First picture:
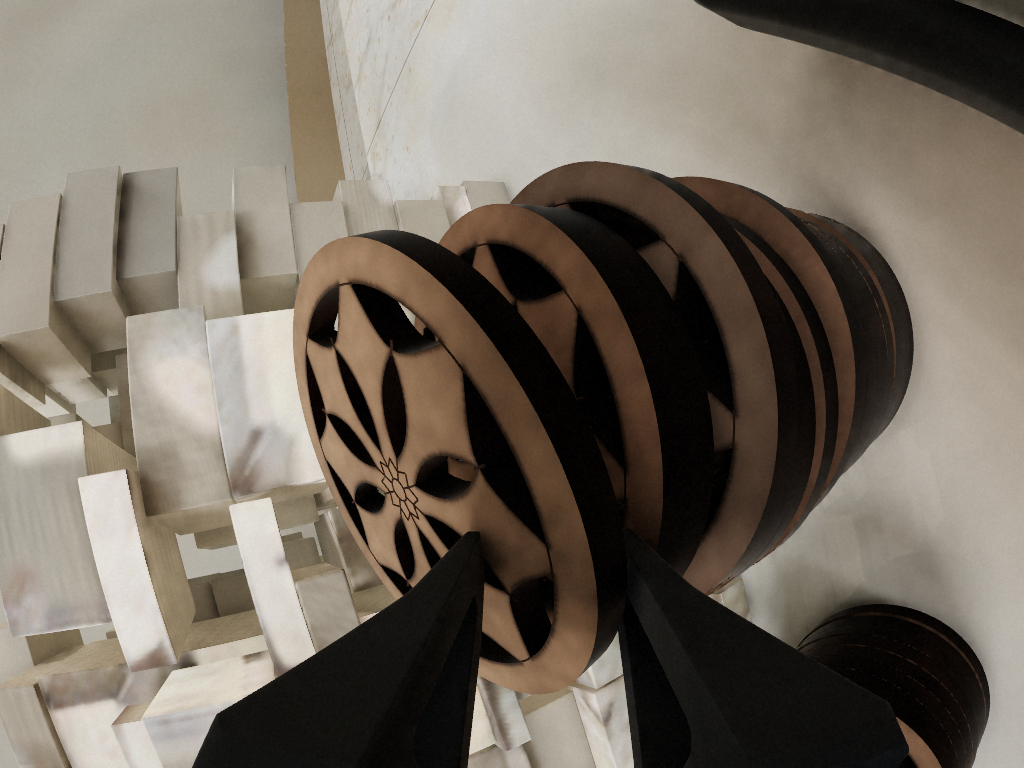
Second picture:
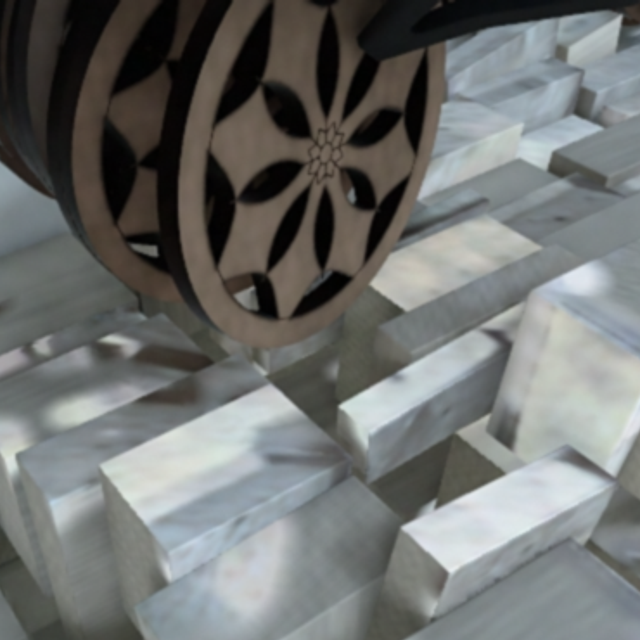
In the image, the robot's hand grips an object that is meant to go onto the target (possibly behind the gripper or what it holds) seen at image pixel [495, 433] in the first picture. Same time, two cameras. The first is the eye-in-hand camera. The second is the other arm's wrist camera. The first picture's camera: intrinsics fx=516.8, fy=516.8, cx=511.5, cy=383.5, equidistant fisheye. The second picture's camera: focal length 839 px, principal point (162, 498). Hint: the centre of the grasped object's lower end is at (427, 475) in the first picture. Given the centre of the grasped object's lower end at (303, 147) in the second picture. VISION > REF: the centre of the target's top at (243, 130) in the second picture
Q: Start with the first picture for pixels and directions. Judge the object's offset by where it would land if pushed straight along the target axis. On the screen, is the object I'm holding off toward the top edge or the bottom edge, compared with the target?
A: bottom
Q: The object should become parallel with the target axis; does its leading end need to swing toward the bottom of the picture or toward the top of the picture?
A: down
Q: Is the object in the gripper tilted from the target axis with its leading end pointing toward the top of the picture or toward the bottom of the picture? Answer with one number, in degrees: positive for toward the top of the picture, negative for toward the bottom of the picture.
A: 12
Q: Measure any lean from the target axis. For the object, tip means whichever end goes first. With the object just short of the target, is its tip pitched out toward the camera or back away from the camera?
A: Back away from the camera
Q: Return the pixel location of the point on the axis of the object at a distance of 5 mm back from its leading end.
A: (412, 482)
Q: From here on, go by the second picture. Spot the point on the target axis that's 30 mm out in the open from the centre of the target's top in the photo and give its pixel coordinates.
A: (294, 162)
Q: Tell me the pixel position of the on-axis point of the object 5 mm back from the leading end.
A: (314, 150)
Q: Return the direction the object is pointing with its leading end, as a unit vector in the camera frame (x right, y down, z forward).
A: [-0.68, -0.44, 0.59]
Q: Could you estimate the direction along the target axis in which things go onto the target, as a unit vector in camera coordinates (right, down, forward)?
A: [-0.51, -0.62, 0.59]
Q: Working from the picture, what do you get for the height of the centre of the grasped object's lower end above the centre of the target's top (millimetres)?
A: 25.0 mm
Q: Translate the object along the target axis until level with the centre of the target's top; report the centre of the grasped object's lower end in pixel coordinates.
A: (260, 121)
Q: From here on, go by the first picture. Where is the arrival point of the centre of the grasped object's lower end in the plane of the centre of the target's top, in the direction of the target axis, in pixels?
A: (503, 456)
